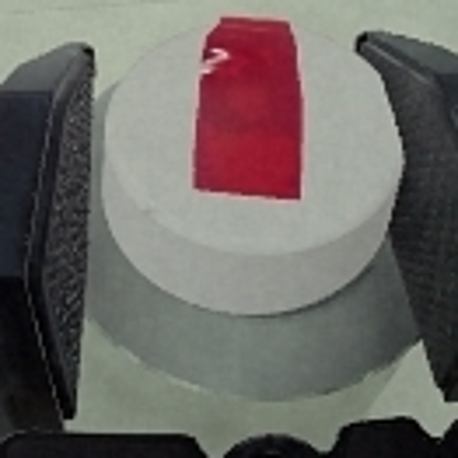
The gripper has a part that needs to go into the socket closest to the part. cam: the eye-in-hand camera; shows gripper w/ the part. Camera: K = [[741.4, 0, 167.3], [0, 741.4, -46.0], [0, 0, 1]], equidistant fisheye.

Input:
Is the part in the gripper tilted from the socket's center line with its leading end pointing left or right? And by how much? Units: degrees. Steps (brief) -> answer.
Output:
Leading end at [249, 184]
10 mm back along its center line: [255, 140]
If it were straight, that would be at [259, 142]
The difference has a component of 4.6 px left
At about 7.79 px/mm, that's 4.6 / 7.79 = 0.6 mm
Its back end leans asin(0.6 / 10) = 3° that way, so its leading end points right
Answer: right, 3 degrees

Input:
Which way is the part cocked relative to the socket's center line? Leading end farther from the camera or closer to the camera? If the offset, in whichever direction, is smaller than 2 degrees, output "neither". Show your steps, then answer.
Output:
If it were straight, the part would be seen about 34° from end-on
It's seen about 35° from end-on
Its back end leans 35 - 34 = 1° farther from the camera, so its leading end points closer to the camera
Answer: neither

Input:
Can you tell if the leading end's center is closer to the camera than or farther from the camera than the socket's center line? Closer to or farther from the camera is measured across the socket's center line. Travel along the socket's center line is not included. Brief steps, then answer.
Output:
Leading end at [249, 184], socket at [261, 196]
Gap along the axis ≈ 10.8 mm
Pushed straight in, it lands at [240, 223]
Its miss has a component of 31.5 px closer to the camera
Scale that way ≈ 5.5 px/mm
Offset = 31.5 / 5.5 = 5.7 mm
Answer: closer
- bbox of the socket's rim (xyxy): [126, 95, 390, 316]
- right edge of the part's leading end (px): [392, 210]
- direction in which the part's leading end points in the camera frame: [0.01, 0.80, 0.60]
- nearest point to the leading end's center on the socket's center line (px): [272, 155]
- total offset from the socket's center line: 6.1 mm
